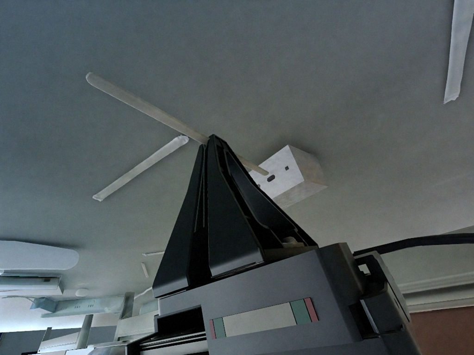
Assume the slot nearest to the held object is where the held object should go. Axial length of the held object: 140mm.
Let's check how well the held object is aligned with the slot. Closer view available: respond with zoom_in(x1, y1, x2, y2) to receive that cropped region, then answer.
zoom_in(210, 120, 310, 220)
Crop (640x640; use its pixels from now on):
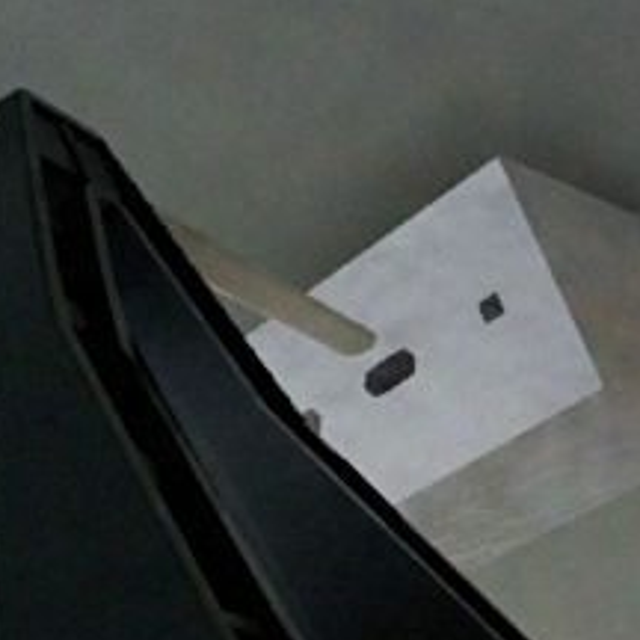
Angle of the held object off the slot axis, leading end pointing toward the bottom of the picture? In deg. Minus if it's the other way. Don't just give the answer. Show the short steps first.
Leading end at (366, 348)
30 mm back along its center line: (253, 285)
If it were straight, that would be at (217, 315)
The difference has a component of 35.8 px toward the top of the picture
At about 8.39 px/mm, that's 35.8 / 8.39 = 4.3 mm
Its tail end leans asin(4.3 / 30) = 8° that way, so its leading end points toward the bottom of the picture
Final answer: 8
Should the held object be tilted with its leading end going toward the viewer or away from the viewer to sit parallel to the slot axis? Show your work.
If it were straight, the held object would be seen about 37° from end-on
It's seen about 30° from end-on
Its tail end leans 37 - 30 = 7° toward the viewer, so its leading end points away from the viewer
Final answer: toward
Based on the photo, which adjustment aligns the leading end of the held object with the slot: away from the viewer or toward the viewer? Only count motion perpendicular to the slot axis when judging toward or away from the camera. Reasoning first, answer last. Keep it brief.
Leading end at (366, 348), slot at (389, 373)
Gap along the axis ≈ 3.8 mm
Pushed straight in, it lands at (382, 352)
Its miss has a component of 11.4 px away from the viewer
Scale that way ≈ 5.92 px/mm
Offset = 11.4 / 5.92 = 1.9 mm
Final answer: toward
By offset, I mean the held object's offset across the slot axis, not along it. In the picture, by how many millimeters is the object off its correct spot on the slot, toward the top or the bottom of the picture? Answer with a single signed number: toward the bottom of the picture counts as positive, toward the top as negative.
-2.6 mm
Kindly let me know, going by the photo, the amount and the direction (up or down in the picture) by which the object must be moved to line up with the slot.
Down, 2.6 mm
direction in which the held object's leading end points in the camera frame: [0.56, 0.24, 0.79]
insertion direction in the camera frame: [0.70, 0.12, 0.70]
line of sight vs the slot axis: 36°
